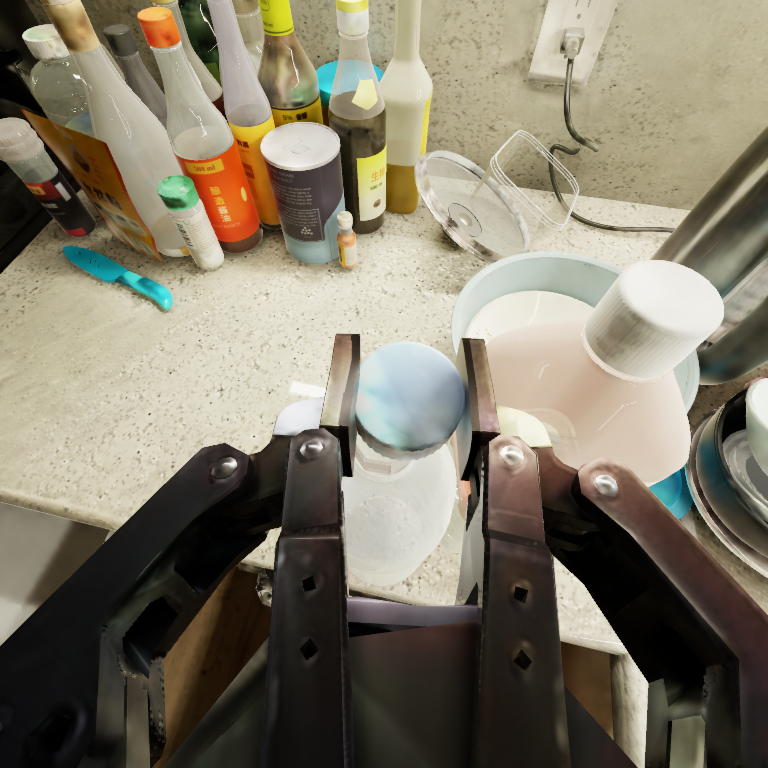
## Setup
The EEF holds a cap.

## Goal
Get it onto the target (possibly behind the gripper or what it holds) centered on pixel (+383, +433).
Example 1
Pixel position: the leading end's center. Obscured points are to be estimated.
(404, 408)

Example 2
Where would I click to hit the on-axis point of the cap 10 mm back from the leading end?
(406, 397)

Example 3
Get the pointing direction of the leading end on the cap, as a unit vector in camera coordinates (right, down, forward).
[-0.01, 0.35, 0.94]

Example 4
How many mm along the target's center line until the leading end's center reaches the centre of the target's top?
36.0 mm

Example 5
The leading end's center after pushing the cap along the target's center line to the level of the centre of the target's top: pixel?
(399, 449)

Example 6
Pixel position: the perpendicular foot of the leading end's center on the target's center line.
(383, 388)

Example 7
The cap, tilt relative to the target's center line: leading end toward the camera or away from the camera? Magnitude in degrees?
9.3° away

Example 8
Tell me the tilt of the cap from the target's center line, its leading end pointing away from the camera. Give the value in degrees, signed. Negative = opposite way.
9.3

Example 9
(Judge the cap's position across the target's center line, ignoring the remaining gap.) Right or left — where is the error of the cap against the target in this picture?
Right

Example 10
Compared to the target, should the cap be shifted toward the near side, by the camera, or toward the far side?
Toward the far side, 6.3 mm.

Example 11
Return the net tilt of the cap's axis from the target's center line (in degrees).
9.4
